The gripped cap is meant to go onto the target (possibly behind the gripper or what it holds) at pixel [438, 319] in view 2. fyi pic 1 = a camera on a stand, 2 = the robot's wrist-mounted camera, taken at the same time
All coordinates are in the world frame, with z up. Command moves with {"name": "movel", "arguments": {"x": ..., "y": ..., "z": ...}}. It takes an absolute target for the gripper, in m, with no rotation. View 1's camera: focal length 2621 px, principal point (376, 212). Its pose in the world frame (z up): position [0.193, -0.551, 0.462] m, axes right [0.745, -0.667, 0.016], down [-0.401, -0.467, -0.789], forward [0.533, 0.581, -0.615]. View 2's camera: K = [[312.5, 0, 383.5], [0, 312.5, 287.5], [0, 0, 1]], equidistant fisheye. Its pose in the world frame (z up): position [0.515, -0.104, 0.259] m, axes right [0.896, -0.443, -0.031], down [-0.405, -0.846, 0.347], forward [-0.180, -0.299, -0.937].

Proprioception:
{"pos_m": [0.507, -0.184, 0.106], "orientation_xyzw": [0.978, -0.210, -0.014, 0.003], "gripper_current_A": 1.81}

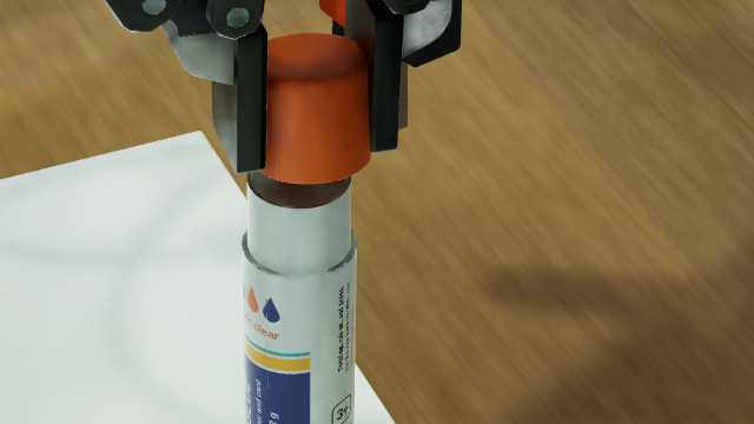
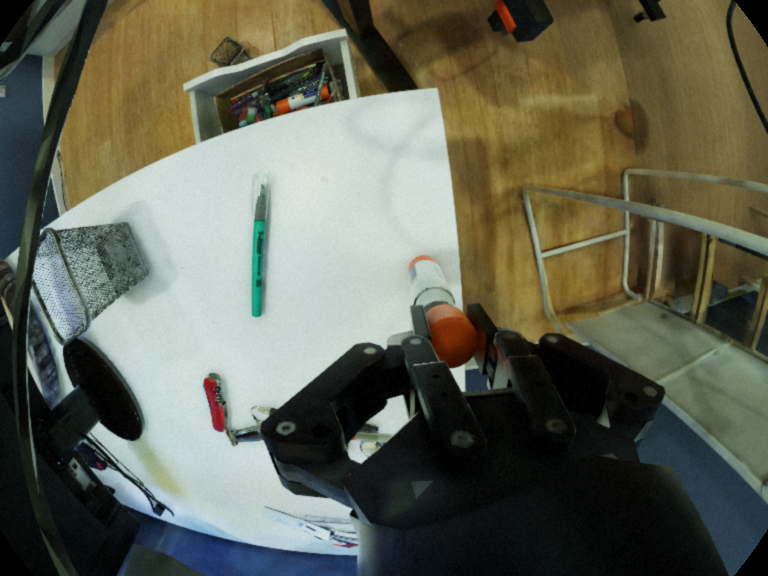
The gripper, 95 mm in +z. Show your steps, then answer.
Now at [0.507, -0.184, 0.106]
Move by [0.000, 0.000, 0.095]
x: 0.507 + 0.000 = 0.507
y: -0.184 + 0.000 = -0.184
z: 0.106 + 0.095 = 0.201
=> {"name": "movel", "arguments": {"x": 0.507, "y": -0.184, "z": 0.201}}
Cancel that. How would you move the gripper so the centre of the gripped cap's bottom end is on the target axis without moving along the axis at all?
{"name": "movel", "arguments": {"x": 0.506, "y": -0.181, "z": 0.106}}
